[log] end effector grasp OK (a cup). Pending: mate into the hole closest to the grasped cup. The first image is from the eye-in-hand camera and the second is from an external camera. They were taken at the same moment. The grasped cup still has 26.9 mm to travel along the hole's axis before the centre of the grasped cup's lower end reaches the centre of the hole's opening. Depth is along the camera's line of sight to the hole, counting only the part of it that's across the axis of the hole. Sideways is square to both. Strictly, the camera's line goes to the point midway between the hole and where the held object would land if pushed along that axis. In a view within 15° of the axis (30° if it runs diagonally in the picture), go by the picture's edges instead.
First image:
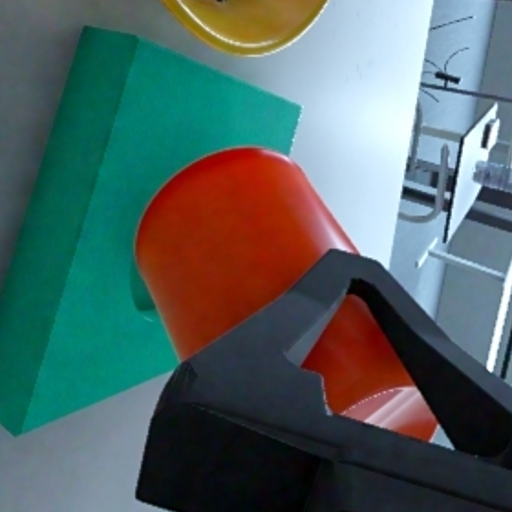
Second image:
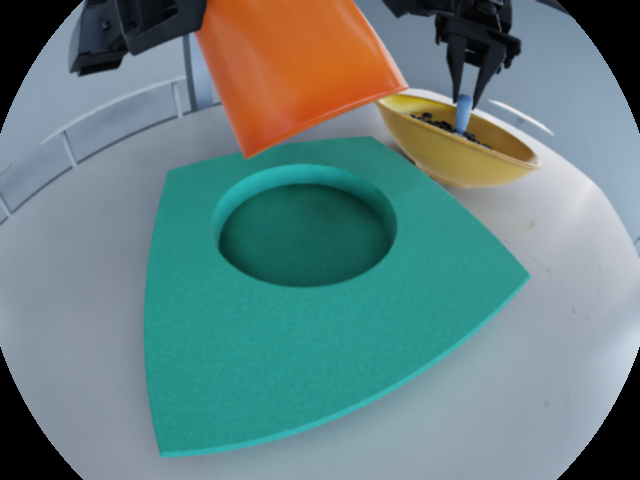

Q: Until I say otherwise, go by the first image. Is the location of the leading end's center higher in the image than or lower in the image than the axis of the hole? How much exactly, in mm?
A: 9.8 mm higher
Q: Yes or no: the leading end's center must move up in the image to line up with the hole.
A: No
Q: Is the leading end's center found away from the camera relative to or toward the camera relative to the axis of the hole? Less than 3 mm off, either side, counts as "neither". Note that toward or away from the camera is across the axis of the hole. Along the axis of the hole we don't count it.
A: Toward
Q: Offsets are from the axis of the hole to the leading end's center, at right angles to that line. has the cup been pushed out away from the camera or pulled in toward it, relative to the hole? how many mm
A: pulled in toward the camera, 21.3 mm
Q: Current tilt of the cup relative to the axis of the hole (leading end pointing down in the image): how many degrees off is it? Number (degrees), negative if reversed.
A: -25
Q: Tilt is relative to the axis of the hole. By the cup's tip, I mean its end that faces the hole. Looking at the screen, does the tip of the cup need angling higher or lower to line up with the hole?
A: Lower
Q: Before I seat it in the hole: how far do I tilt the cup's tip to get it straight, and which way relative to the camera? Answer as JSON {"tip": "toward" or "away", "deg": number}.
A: {"tip": "toward", "deg": 21}
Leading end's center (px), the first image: (229, 228)
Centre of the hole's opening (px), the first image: (193, 240)
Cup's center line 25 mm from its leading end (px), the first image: (255, 274)
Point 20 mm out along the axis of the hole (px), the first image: (230, 257)
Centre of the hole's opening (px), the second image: (304, 207)
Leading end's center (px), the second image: (325, 120)
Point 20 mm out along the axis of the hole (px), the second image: (304, 158)
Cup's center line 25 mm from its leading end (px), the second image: (298, 67)
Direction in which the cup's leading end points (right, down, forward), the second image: [0.42, 0.80, 0.43]
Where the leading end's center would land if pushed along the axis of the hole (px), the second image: (321, 177)
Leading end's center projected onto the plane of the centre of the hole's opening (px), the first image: (176, 206)
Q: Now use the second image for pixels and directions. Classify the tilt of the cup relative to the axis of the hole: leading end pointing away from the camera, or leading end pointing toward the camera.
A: Toward
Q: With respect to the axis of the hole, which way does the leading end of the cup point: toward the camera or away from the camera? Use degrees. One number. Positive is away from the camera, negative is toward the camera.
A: -18
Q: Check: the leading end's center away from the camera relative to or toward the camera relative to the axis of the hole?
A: Away
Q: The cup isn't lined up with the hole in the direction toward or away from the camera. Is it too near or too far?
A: Too far
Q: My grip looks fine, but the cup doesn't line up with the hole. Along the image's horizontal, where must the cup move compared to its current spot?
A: To the left of it.
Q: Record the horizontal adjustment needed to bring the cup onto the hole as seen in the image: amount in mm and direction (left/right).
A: 6.8 mm left
